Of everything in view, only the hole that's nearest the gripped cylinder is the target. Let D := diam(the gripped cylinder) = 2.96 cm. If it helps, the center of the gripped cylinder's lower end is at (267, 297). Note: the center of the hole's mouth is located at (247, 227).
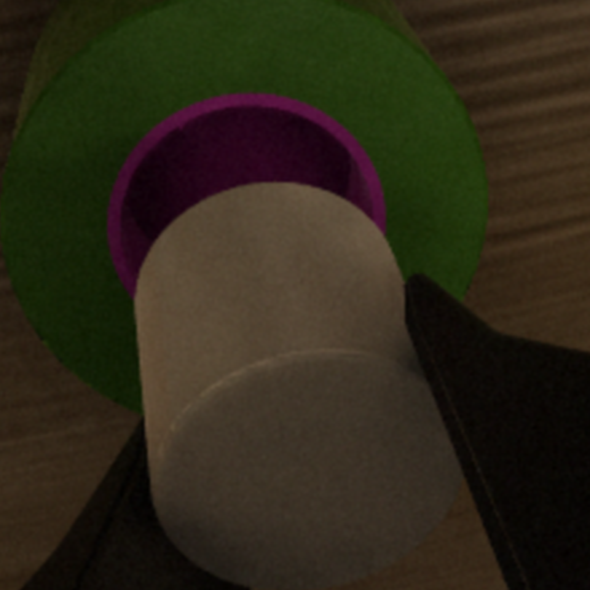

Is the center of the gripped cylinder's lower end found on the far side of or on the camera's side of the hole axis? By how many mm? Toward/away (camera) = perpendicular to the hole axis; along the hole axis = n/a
far side, 1 mm
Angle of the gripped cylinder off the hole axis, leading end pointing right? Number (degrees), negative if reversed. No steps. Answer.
-1
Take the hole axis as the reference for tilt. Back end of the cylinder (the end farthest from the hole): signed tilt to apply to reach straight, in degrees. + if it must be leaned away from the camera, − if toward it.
-7°
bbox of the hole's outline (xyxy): [120, 106, 373, 339]
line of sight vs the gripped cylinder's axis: 35°
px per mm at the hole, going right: 8.3
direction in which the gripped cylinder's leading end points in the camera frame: [-0.08, -0.40, 0.91]
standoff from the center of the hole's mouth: 17 mm
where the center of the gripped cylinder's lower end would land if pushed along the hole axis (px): (253, 231)
